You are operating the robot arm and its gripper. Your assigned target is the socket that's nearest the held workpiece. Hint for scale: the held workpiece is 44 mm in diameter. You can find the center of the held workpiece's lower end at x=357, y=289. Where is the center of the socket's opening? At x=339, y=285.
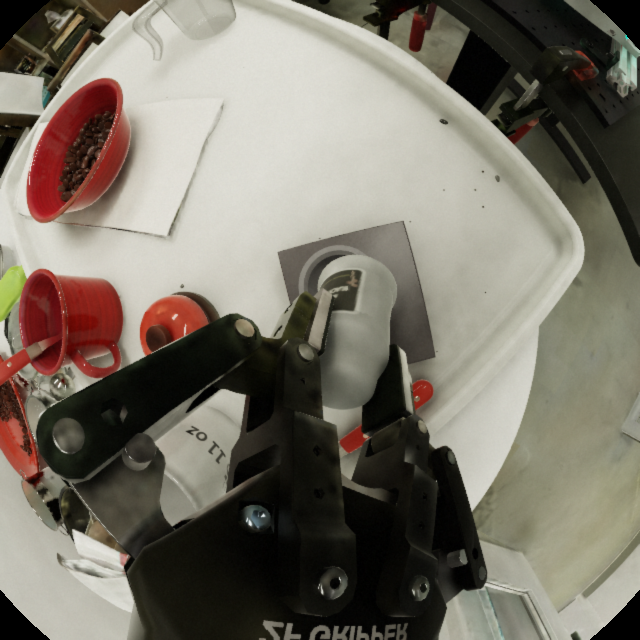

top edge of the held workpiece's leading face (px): x=354, y=253
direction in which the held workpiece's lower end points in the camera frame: [0.21, -0.63, 0.75]

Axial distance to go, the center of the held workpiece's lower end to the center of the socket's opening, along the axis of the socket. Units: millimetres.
Hard to tell when looking along the axis: roughly 8 to 27 mm. A side view would settle it.
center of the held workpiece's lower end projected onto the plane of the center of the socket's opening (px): x=356, y=290

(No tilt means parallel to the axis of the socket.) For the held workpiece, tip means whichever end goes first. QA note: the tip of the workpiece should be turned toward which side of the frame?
Left

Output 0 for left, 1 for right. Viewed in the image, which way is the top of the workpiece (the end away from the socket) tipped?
0

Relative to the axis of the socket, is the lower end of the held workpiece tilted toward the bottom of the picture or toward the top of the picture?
up

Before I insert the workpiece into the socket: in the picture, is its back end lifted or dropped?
Dropped

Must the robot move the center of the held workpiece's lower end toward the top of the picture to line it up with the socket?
yes
